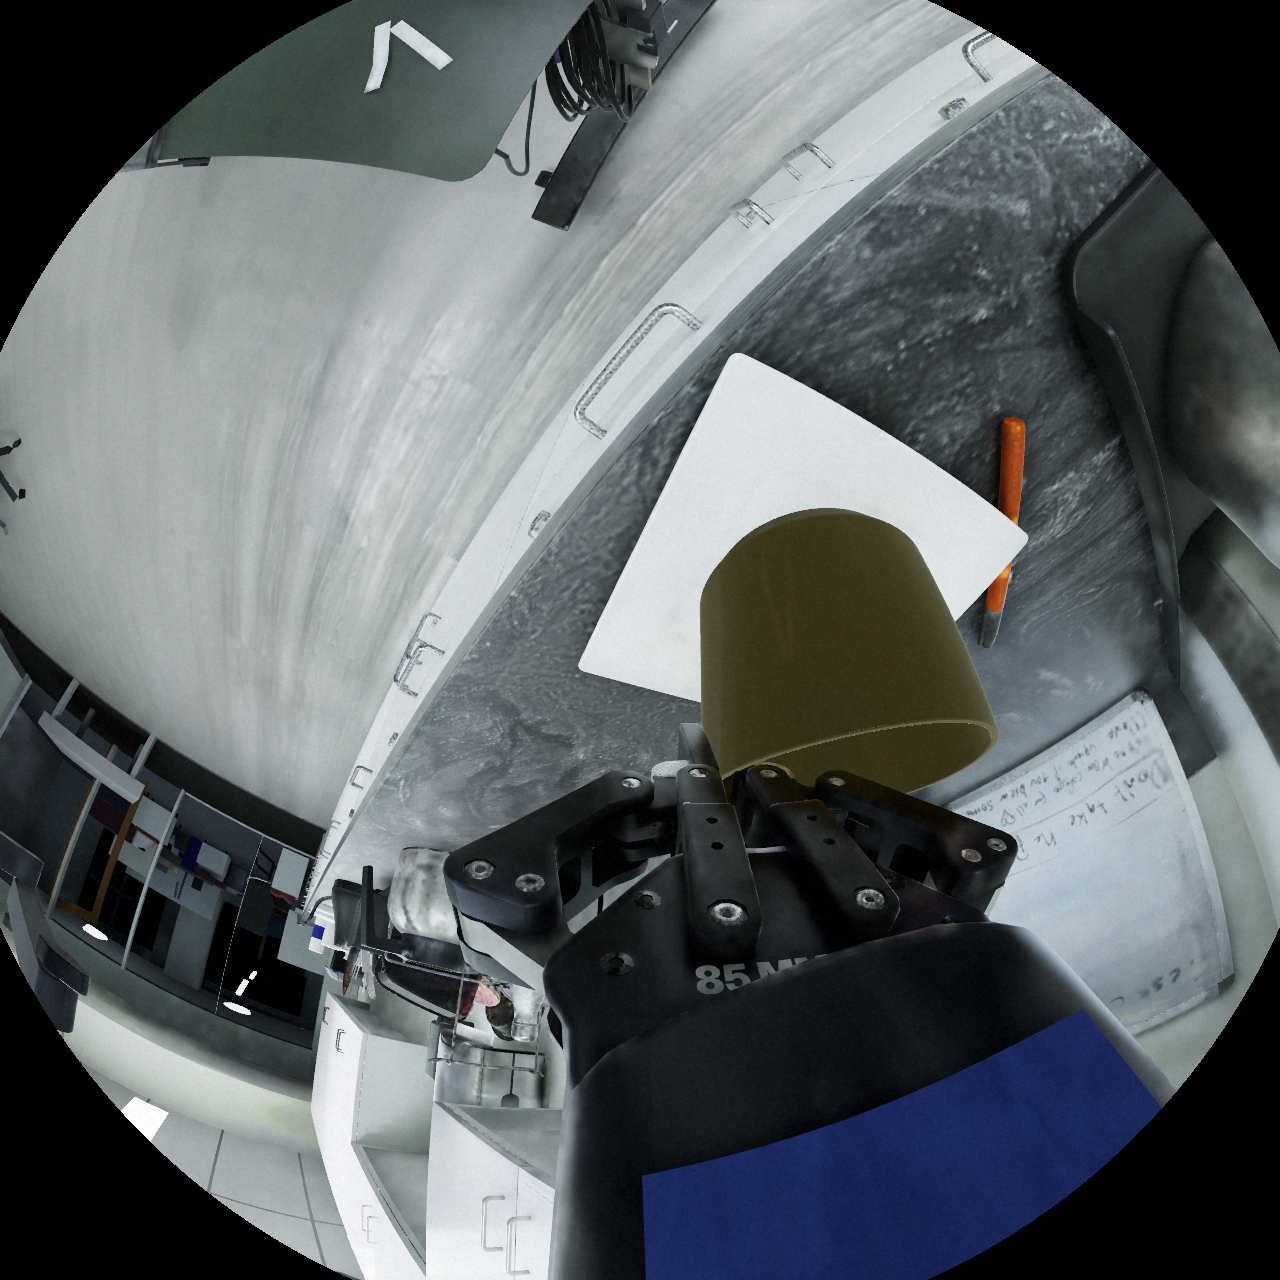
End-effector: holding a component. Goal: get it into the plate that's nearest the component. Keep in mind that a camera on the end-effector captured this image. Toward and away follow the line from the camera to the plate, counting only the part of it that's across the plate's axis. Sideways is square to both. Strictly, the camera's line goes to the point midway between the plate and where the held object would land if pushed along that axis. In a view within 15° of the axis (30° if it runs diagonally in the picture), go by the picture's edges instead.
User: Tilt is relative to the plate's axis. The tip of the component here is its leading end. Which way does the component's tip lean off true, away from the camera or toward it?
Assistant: Toward
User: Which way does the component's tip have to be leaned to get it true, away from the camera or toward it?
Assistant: Away
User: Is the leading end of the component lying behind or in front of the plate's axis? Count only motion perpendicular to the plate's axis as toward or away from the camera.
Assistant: in front
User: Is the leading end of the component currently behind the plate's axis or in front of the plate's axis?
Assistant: in front
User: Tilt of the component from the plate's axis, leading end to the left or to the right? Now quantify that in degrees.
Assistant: 4° right
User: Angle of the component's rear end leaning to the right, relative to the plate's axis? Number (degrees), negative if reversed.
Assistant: -4
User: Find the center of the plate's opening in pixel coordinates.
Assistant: (814, 599)
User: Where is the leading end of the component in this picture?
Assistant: (807, 573)
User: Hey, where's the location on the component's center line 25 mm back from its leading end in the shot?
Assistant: (820, 620)
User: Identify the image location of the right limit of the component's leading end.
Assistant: (893, 547)
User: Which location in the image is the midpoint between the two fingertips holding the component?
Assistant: (705, 749)
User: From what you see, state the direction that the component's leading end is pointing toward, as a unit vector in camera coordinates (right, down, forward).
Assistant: [-0.01, -0.84, 0.53]
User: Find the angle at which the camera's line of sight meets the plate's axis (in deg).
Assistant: 44
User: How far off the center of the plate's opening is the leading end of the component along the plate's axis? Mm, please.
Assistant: 11.2 mm
